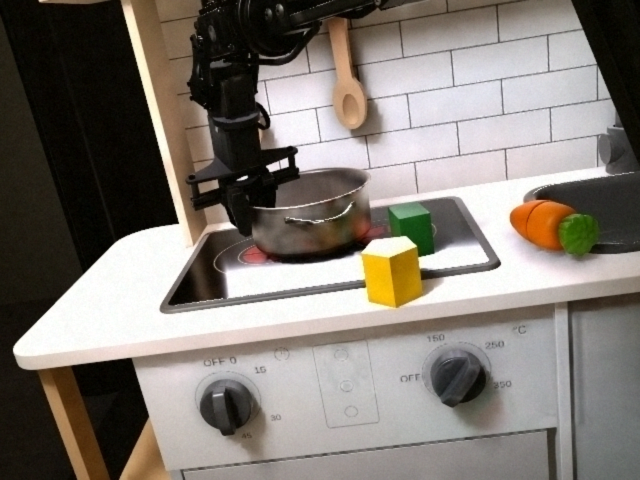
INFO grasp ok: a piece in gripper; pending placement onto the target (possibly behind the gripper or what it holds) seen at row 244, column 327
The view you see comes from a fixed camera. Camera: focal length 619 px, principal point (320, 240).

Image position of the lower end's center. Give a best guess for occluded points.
(314, 238)
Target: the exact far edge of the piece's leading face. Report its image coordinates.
(311, 222)
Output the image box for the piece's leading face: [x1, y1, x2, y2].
[263, 220, 366, 260]
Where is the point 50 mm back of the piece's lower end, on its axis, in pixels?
(305, 188)
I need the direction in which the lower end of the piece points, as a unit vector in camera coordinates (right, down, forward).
[0.17, 0.92, 0.34]
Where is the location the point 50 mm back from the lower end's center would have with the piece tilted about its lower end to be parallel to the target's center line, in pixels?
(305, 188)
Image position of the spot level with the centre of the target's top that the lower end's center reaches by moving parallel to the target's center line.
(315, 243)
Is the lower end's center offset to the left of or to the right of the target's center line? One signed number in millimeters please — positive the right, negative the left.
-11.0
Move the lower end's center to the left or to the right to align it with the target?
Right
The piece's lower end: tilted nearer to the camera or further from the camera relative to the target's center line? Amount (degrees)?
0°
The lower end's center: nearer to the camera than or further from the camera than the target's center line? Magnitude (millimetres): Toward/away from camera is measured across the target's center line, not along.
Hard to tell from this view: somewhere between 3.0 mm further and 15.0 mm further. I'd look again from closer, or from another side.
